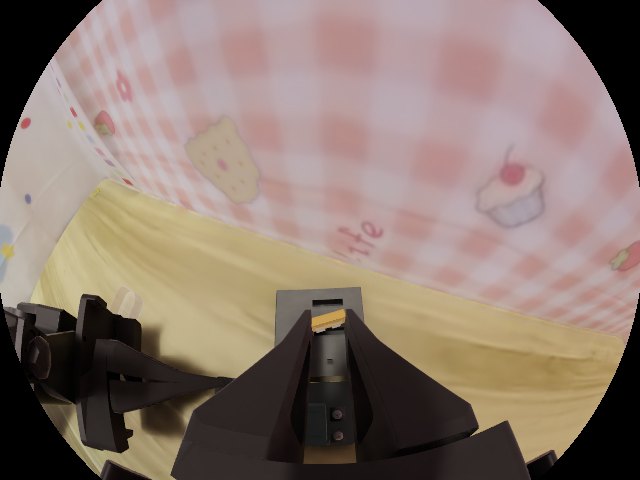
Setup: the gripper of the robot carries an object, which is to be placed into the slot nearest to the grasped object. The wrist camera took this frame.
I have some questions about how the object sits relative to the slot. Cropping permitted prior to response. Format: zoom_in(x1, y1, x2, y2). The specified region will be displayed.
zoom_in(290, 280, 390, 380)
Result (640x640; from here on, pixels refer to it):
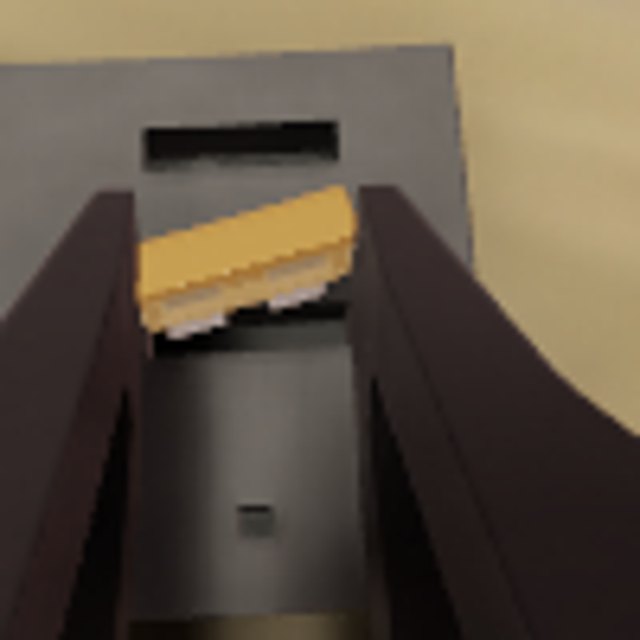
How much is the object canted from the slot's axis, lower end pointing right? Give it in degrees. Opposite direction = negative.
1
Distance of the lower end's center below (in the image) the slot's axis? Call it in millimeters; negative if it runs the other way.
0
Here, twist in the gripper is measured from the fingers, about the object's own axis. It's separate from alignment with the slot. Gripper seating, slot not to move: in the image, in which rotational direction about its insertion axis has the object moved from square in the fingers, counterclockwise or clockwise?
Counterclockwise
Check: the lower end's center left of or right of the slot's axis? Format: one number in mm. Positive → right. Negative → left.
0
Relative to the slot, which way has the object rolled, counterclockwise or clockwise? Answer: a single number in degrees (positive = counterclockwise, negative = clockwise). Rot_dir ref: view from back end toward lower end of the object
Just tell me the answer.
15
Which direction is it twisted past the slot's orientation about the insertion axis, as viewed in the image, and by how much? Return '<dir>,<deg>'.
counterclockwise,15
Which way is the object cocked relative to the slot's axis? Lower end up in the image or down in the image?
down
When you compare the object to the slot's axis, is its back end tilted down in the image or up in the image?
up
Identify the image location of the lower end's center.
(247, 314)
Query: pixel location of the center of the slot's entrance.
(248, 329)
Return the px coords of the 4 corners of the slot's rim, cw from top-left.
(145, 310), (349, 301), (352, 346), (145, 356)
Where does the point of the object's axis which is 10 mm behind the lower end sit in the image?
(243, 276)
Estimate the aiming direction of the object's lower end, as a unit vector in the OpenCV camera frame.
[0.07, 0.66, 0.75]
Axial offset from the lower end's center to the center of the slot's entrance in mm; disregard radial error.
Unclear when looking along the axis: about 0 to 12 mm. A side view would settle it.
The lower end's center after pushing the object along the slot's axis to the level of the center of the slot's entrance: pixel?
(248, 325)
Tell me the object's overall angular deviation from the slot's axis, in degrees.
9
